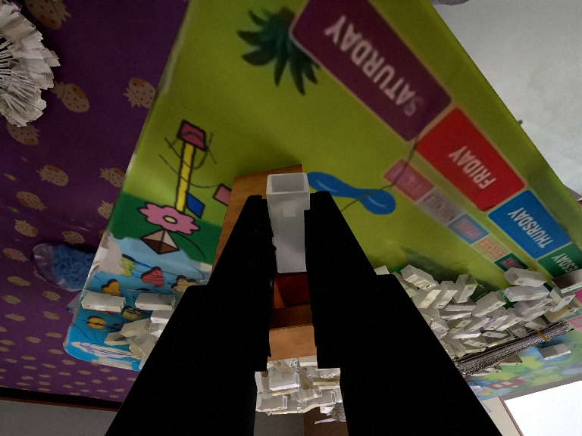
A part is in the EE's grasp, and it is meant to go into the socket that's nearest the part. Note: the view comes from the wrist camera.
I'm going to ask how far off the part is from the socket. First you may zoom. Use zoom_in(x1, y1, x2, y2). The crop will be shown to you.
zoom_in(140, 120, 370, 350)
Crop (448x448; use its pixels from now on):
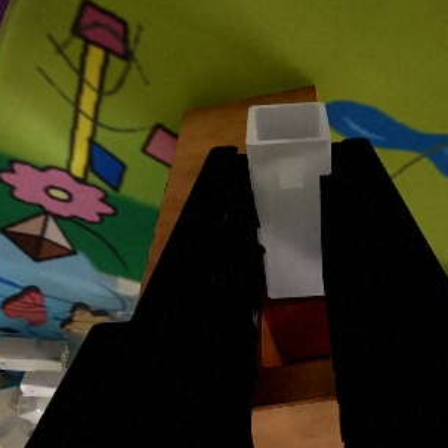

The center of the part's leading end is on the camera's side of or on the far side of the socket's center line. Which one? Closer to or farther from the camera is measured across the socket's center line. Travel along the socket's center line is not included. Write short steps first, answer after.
Leading end at (297, 274), socket at (294, 331)
Gap along the axis ≈ 6.1 mm
Pushed straight in, it lands at (304, 299)
Its miss has a component of 27.9 px away from the camera
Scale that way ≈ 5.35 px/mm
Offset = 27.9 / 5.35 = 5.2 mm
Answer: far side

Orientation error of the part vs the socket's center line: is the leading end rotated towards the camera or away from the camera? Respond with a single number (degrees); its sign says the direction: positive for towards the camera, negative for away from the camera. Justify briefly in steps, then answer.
Leading end at (297, 274)
20 mm back along its center line: (290, 163)
If it were straight, that would be at (267, 172)
The difference has a component of 2.7 px away from the camera
At about 4.75 px/mm, that's 2.7 / 4.75 = 0.6 mm
Its tail end leans asin(0.6 / 20) = 2° that way, so its leading end points towards the camera
Answer: +2

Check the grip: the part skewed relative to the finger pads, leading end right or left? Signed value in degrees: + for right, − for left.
0

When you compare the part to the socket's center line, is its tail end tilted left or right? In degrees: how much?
9 degrees right

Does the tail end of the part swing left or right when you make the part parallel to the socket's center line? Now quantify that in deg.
9 degrees left

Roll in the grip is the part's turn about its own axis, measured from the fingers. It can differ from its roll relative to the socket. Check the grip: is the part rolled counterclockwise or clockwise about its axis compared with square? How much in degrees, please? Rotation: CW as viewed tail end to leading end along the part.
0 degrees
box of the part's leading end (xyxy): [268, 252, 329, 298]
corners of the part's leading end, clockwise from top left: (268, 255), (324, 252), (329, 294), (268, 298)
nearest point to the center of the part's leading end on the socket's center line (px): (286, 307)
